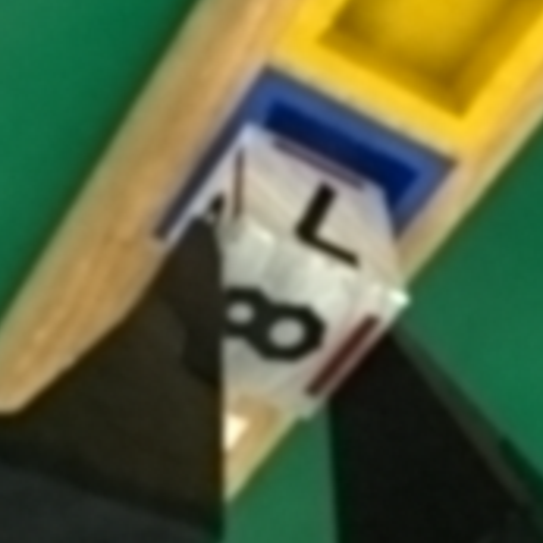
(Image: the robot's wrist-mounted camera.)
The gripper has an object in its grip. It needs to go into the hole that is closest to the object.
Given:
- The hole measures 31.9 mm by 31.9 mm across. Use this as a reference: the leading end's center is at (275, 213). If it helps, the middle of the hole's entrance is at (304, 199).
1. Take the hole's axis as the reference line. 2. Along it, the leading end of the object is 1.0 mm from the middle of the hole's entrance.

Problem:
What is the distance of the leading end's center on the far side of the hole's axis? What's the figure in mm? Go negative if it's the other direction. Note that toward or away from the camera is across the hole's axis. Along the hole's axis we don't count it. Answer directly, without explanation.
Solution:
2.0
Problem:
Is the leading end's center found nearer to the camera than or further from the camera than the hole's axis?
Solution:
further
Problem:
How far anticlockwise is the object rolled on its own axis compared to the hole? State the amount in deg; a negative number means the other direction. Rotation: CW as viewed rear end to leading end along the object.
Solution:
-1
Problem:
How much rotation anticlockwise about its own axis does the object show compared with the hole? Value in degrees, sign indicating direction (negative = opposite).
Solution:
-1
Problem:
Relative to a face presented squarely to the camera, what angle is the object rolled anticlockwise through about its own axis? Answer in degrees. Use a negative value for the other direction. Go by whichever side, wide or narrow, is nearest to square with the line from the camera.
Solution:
-33
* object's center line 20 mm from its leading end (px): (277, 285)
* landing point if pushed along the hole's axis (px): (275, 209)
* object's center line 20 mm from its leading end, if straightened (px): (279, 287)
